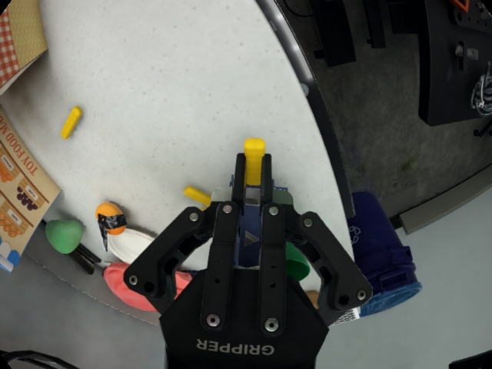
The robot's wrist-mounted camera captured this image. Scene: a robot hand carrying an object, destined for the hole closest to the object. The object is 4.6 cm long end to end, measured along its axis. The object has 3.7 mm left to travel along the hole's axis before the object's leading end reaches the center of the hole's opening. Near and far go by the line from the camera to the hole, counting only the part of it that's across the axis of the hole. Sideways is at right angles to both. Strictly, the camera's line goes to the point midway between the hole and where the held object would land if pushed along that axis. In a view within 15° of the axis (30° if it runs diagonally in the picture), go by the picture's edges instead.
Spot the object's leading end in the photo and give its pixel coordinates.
(254, 182)
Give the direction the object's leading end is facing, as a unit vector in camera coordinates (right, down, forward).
[0.02, 0.55, 0.84]
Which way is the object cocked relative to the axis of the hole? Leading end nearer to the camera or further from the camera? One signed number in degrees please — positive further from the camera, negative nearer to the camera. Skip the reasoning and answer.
-10
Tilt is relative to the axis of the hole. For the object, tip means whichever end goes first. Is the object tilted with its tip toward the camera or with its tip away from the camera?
It's tilted 10° with its tip toward the camera.
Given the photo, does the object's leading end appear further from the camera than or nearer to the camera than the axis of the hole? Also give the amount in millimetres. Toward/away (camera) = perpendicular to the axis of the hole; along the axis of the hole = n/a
further, 10.5 mm
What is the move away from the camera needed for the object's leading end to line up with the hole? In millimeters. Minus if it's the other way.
-10.5
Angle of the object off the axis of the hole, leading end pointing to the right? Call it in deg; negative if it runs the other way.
+11
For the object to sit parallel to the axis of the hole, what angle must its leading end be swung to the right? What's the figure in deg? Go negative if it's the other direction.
-11
